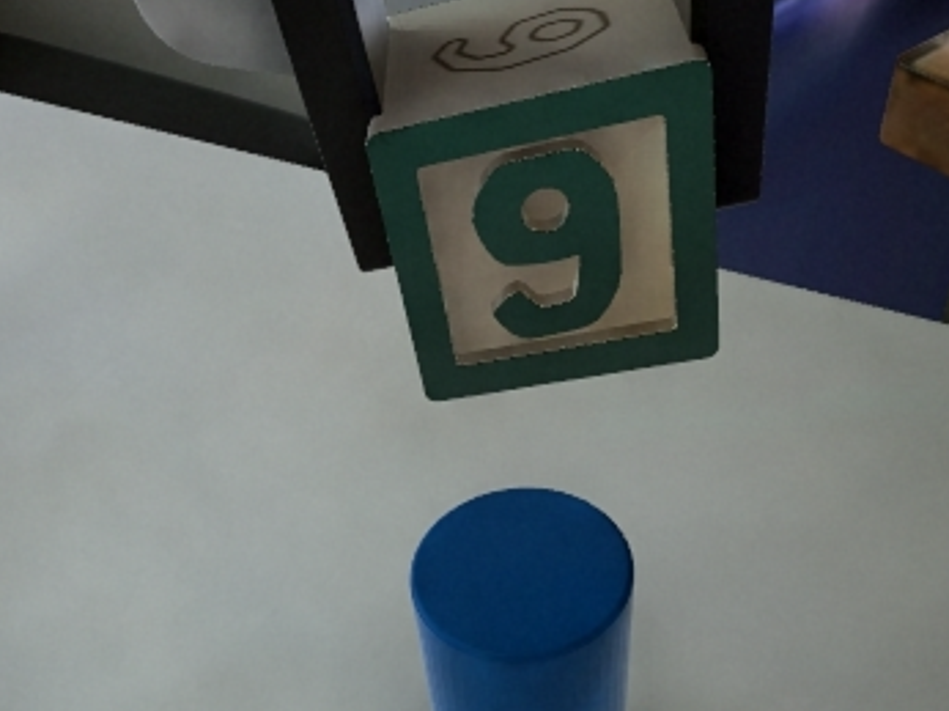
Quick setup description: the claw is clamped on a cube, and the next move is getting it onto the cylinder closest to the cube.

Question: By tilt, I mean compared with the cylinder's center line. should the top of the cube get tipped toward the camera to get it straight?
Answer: yes

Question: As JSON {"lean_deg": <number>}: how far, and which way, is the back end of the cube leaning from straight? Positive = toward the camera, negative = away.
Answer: {"lean_deg": -6.5}

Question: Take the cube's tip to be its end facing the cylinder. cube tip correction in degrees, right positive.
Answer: -5.2

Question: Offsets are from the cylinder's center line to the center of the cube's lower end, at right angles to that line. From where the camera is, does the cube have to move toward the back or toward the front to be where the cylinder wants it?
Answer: front

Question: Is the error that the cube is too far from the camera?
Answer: Yes

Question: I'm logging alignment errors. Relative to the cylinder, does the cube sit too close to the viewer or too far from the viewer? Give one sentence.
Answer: It sits too far from the viewer.

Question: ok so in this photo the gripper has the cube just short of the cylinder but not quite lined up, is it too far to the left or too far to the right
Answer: too far to the right

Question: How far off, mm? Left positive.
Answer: -5.9 mm

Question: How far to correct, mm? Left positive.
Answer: 5.9 mm
